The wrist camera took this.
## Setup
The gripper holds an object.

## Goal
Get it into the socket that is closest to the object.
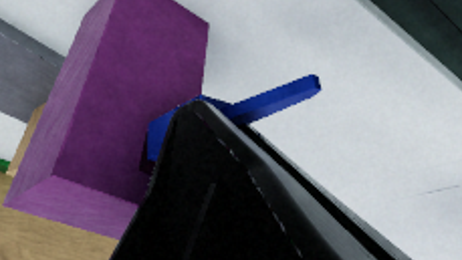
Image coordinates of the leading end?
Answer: [165, 144]
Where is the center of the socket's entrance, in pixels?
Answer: [162, 157]
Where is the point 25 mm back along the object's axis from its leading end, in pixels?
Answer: [215, 120]
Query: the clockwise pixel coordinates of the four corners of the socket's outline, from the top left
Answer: [146, 128], [184, 146], [179, 186], [138, 170]
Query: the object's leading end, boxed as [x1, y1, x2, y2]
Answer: [146, 122, 182, 165]
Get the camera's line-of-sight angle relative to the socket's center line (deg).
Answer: 39
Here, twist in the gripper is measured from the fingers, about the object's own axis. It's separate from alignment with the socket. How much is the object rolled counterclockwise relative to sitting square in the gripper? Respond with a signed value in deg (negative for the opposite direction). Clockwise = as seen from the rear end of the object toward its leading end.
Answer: 11
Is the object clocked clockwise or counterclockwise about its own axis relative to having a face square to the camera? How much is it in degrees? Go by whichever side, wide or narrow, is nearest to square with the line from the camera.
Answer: 29° clockwise
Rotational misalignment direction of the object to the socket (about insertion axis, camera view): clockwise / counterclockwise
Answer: counterclockwise
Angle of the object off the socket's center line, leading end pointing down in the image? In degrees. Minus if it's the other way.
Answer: -1
